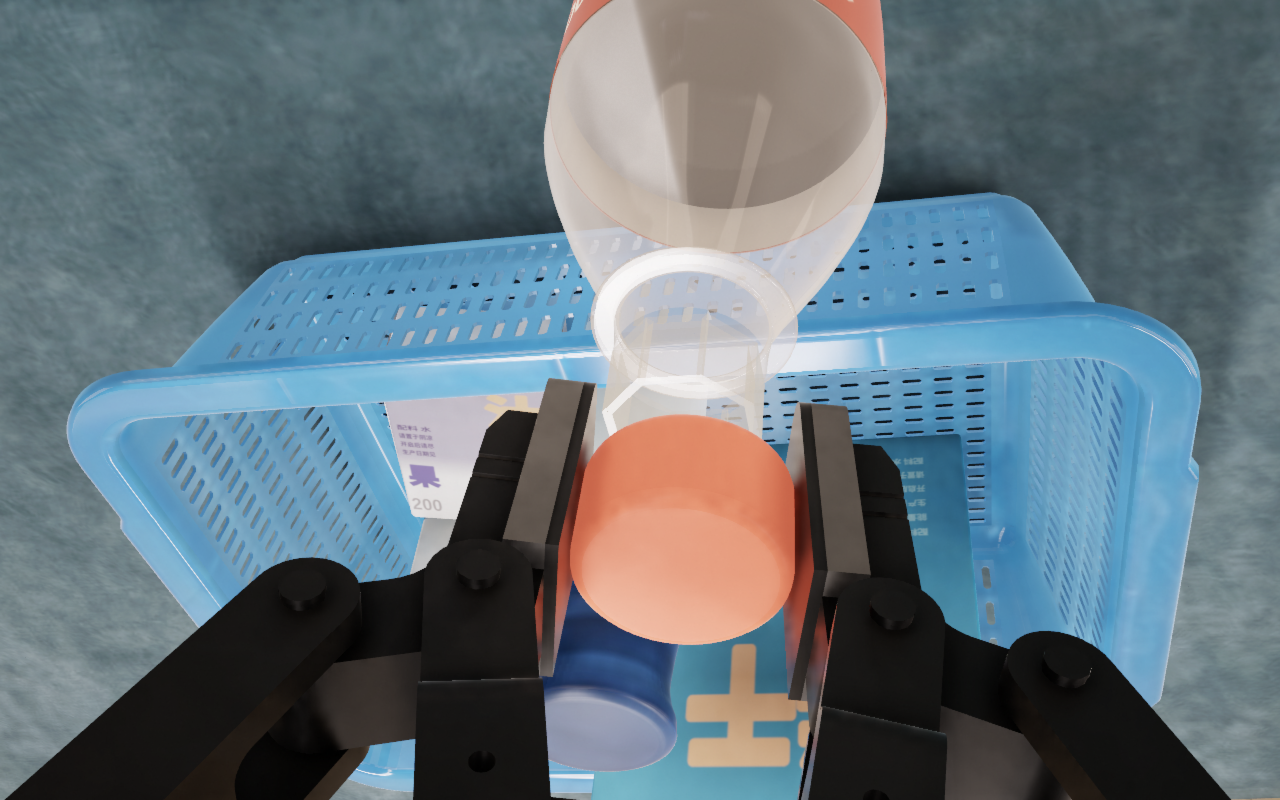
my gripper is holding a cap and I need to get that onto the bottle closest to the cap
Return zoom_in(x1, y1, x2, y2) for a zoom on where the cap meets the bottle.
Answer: zoom_in(490, 320, 910, 740)
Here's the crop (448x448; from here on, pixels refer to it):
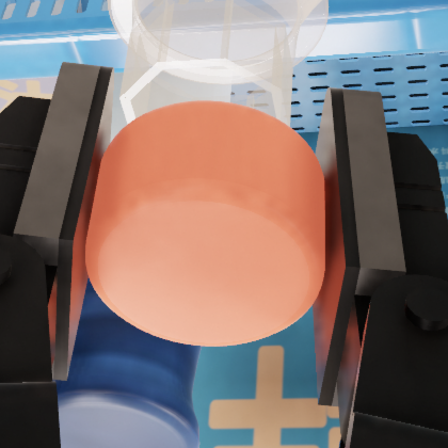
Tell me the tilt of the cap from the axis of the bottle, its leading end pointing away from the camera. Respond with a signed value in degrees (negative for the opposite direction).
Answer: 7
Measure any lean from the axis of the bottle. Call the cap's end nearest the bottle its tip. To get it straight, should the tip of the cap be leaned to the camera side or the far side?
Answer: Lean it 7° to the camera side.
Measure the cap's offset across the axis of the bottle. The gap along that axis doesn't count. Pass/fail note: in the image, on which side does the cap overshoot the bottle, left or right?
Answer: Right
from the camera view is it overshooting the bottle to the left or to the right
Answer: to the right
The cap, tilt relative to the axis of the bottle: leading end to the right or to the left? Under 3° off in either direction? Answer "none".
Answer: none
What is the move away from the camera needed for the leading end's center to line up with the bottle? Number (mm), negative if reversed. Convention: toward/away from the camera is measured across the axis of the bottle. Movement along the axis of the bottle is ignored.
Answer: 3.2
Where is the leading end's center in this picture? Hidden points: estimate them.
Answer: [211, 178]
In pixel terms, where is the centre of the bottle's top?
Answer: [205, 116]
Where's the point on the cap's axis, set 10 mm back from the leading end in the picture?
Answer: [206, 235]
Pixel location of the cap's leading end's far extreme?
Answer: [204, 254]
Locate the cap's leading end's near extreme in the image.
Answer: [220, 94]
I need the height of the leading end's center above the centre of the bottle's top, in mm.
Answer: 13.4
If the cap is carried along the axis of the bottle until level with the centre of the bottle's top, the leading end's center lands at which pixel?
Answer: [218, 102]
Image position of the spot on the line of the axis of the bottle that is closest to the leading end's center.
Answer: [197, 192]
